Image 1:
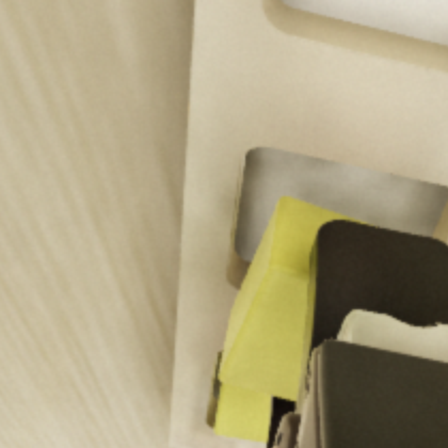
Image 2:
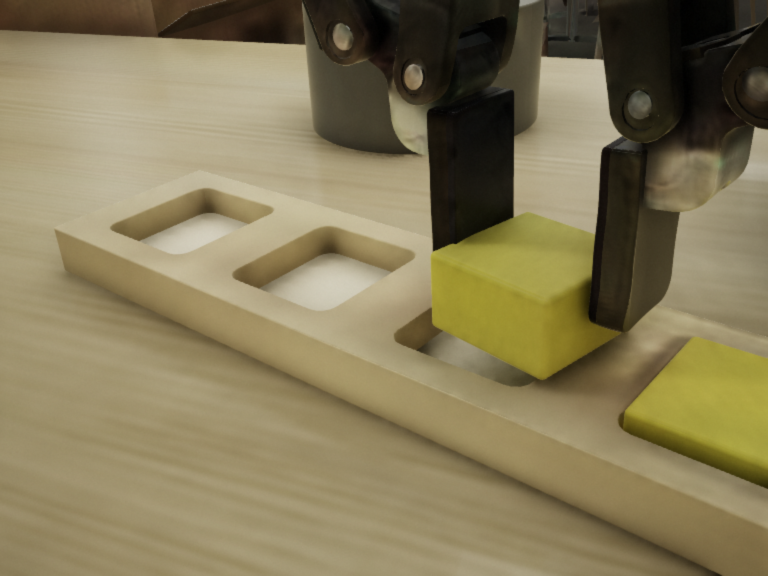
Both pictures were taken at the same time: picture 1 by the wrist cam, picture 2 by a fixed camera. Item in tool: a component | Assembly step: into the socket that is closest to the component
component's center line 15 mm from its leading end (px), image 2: (535, 261)
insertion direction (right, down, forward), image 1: [0.07, -0.74, 0.67]

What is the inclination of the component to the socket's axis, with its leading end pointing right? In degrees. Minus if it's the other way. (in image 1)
-1
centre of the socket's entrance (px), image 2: (499, 324)
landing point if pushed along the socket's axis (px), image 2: (532, 331)
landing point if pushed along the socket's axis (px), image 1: (334, 275)
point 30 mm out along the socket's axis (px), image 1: (323, 384)

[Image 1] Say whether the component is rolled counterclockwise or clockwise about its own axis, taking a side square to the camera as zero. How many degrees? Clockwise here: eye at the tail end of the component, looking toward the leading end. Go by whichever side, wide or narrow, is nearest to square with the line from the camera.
clockwise, 20°
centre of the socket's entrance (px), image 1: (335, 244)
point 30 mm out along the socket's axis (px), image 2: (501, 194)
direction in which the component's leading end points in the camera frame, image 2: [0.05, 0.89, 0.46]

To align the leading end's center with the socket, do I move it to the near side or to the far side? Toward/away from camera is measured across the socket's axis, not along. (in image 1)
near side

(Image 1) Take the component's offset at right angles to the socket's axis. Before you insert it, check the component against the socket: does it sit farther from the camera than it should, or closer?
Farther
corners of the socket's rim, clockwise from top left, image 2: (385, 338), (481, 271), (610, 311), (522, 391)
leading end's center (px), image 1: (333, 280)
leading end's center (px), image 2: (533, 326)

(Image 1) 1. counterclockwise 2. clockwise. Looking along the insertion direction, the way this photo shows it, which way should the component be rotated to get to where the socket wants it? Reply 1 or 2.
1
